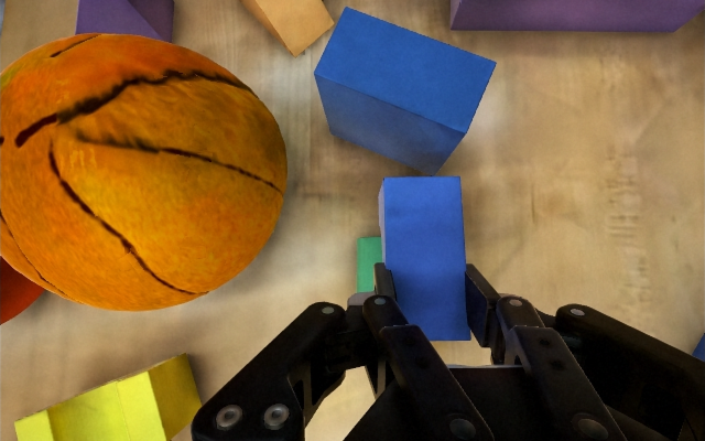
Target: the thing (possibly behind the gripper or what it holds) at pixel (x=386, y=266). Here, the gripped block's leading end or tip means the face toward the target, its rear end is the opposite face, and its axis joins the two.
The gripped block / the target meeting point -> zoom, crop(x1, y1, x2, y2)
crop(300, 160, 510, 370)
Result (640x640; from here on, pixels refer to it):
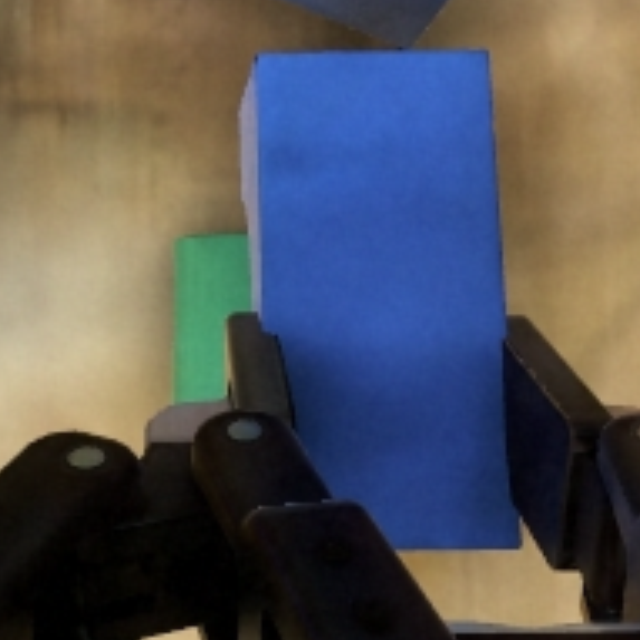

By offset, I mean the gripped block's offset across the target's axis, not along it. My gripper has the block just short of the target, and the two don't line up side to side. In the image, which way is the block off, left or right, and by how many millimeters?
Right, 14 mm

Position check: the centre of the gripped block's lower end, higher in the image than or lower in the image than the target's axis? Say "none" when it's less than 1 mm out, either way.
Higher

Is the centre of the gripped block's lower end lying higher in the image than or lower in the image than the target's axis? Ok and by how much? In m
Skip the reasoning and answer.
Higher, 0.004 m

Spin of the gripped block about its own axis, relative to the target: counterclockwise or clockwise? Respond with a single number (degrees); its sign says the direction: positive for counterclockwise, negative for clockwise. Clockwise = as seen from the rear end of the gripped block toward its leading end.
+0.9

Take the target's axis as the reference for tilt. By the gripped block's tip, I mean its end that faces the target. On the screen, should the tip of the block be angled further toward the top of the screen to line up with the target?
Yes

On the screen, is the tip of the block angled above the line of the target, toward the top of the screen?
No
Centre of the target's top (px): [264, 325]
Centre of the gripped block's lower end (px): [341, 301]
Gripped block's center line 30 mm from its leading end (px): [374, 294]
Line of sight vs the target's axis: 2.8 degrees
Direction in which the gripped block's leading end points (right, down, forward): [0.00, 0.15, 0.99]

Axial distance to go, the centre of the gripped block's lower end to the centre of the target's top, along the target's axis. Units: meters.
Can't tell exactly from nearly end-on: probably 0.000 to 0.010 m. A look from the side would settle it.
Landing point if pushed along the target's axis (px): [338, 302]
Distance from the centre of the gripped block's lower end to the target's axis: 0.015 m
